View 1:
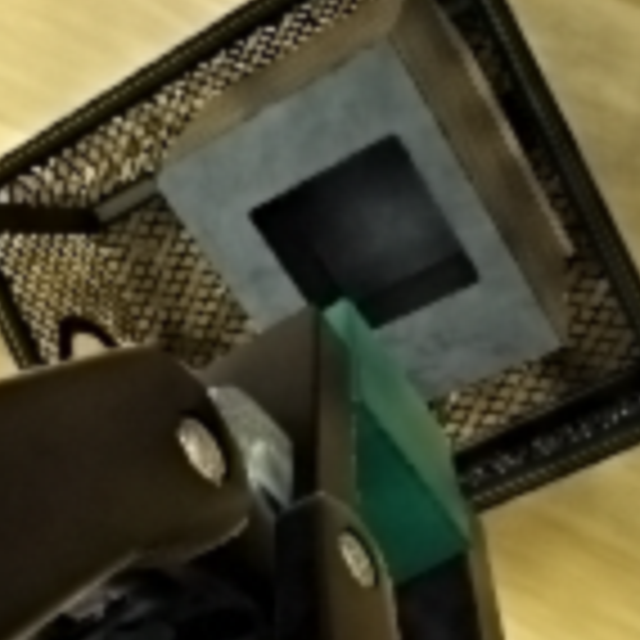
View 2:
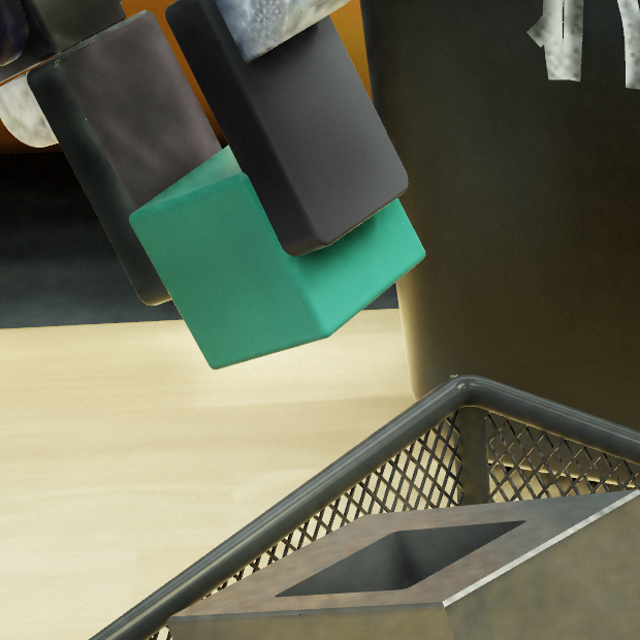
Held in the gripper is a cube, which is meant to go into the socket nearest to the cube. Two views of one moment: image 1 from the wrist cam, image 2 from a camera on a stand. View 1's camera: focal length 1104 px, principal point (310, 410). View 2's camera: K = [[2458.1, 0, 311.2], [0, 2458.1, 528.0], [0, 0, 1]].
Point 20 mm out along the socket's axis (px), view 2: (359, 426)
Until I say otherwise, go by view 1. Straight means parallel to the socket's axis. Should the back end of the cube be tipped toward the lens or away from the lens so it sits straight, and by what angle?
Away from the lens, 6°
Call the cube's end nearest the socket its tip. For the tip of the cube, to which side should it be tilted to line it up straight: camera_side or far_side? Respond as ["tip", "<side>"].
["tip", "camera_side"]
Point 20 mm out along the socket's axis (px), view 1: (344, 307)
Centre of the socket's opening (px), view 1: (364, 246)
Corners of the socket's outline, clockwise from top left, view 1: (245, 212), (395, 131), (482, 280), (336, 347)
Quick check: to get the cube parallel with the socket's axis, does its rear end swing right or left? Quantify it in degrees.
11° left
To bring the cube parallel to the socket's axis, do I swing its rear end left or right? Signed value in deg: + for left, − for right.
11
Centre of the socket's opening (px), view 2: (399, 558)
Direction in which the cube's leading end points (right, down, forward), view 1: [-0.03, -0.52, 0.85]
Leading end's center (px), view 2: (320, 314)
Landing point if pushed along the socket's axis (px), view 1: (357, 289)
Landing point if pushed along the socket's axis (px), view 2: (392, 549)
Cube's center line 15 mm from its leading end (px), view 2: (270, 222)
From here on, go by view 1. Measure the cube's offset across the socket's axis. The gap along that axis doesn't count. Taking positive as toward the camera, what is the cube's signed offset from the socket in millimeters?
-8 mm
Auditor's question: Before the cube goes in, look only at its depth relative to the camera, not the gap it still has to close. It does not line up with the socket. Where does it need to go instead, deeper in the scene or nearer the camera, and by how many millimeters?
Nearer the camera, 8 mm
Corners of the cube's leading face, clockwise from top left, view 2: (209, 374), (311, 292), (431, 255), (329, 339)
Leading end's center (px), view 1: (319, 413)
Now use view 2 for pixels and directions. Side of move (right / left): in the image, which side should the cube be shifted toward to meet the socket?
Right
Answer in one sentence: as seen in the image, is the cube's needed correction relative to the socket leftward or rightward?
Its needed correction is rightward.
